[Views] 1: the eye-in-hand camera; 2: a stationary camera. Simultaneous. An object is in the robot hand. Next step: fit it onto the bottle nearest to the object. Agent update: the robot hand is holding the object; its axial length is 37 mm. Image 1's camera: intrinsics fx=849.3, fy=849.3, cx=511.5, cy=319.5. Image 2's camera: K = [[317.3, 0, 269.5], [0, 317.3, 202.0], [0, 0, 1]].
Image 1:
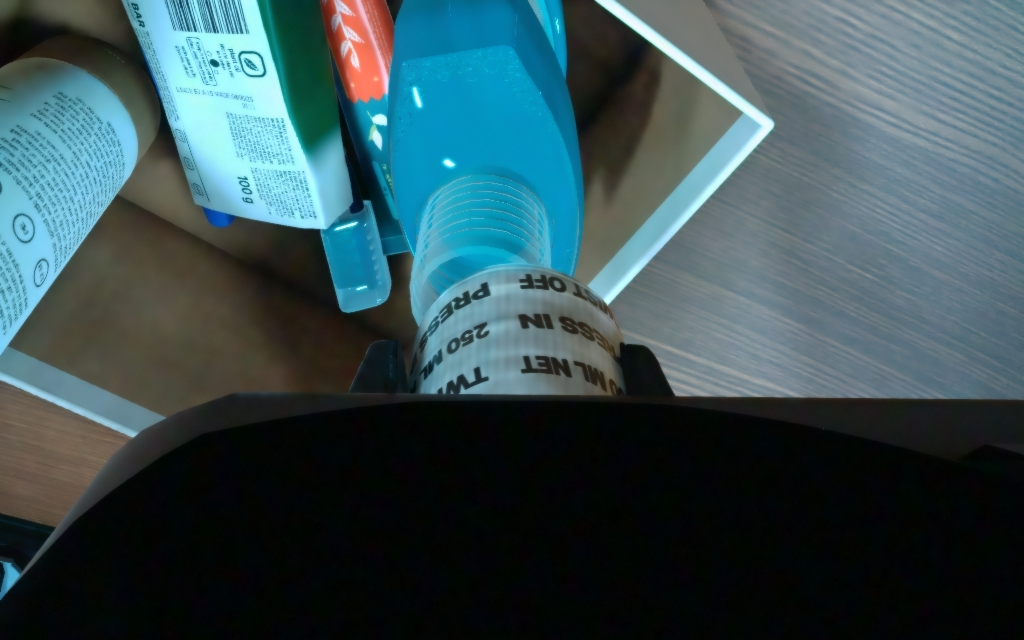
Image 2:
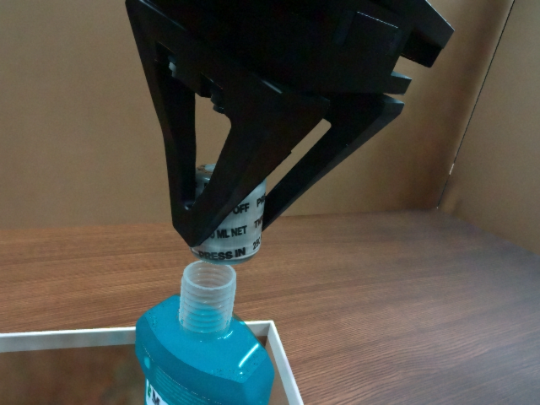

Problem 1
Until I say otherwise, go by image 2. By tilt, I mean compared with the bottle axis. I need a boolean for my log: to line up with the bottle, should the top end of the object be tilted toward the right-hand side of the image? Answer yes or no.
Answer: yes

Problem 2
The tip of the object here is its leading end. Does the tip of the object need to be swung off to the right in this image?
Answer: No.

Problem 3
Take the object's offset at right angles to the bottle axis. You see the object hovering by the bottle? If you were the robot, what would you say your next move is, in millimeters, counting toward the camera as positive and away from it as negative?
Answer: +4.6 mm

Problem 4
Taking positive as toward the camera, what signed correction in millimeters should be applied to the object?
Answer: +4.6 mm

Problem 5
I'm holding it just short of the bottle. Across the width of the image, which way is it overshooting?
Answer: To the right.

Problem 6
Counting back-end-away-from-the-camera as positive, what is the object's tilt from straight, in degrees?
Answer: 3 degrees

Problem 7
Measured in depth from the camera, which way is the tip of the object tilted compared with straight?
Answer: Toward the camera
